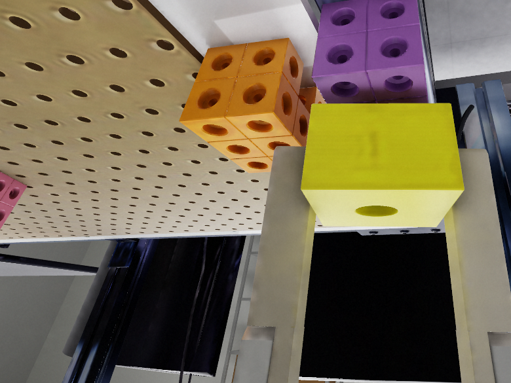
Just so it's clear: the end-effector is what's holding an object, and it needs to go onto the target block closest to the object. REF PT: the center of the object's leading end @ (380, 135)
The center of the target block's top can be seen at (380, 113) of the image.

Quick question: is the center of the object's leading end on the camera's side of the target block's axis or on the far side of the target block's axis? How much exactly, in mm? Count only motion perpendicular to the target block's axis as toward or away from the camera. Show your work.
Leading end at (380, 135), target block at (380, 113)
Gap along the axis ≈ 9.3 mm
Pushed straight on, it lands at (380, 115)
Its miss has a component of 2.8 px away from the camera
Scale that way ≈ 1.18 px/mm
Offset = 2.8 / 1.18 = 2.4 mm
So: far side, 2.4 mm
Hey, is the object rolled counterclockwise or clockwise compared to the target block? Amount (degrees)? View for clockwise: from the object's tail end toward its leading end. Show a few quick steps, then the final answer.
Across its leading end, its midline runs from (321, 135) to (439, 135)
Matched to the target block, that would run from (323, 140) to (440, 130)
So it's rolled about 11° clockwise
So: clockwise, 11°
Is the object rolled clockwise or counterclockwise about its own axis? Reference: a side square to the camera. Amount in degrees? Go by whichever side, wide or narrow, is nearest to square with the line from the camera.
clockwise, 1°
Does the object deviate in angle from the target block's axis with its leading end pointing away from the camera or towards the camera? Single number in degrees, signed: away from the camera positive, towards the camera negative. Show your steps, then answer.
Leading end at (380, 135)
30 mm back along its center line: (381, 211)
If it were straight, that would be at (380, 211)
The difference has a component of 0.4 px away from the camera
At about 0.74 px/mm, that's 0.4 / 0.74 = 0.5 mm
Its tail end leans asin(0.5 / 30) = 1° that way, so its leading end points towards the camera
So: -1
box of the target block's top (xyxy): [309, 64, 433, 146]
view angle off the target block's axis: 60°
